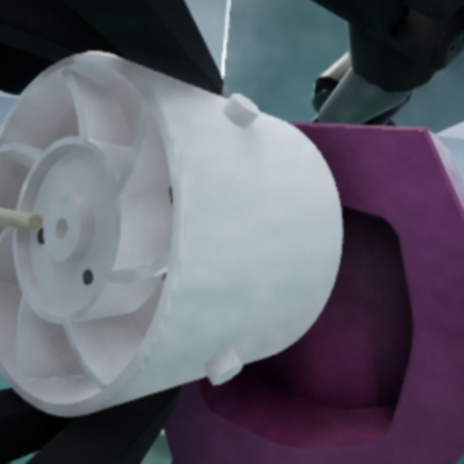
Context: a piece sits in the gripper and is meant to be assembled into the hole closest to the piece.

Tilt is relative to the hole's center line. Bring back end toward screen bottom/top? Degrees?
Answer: Toward screen bottom, 3°

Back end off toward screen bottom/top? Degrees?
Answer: Toward screen top, 3°

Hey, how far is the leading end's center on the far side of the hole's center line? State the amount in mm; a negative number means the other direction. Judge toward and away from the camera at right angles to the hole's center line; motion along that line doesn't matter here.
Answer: 5.7

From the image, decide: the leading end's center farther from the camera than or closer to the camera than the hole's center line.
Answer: farther

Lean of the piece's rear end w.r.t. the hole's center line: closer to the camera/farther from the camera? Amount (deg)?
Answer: 8° farther

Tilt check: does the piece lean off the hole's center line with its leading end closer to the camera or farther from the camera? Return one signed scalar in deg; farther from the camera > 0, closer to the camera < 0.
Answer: -8

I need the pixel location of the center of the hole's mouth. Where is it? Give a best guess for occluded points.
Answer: [293, 319]

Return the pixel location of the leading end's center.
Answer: [239, 234]

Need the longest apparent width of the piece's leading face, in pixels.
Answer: 246

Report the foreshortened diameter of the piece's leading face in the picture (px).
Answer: 183

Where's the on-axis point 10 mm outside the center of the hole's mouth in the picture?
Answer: [266, 329]

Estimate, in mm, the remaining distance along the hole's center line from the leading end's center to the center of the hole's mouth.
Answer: 6.4 mm

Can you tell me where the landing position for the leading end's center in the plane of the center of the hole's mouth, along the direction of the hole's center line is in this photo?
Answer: [257, 234]

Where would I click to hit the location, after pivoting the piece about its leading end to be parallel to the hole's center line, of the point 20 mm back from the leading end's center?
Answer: [162, 235]
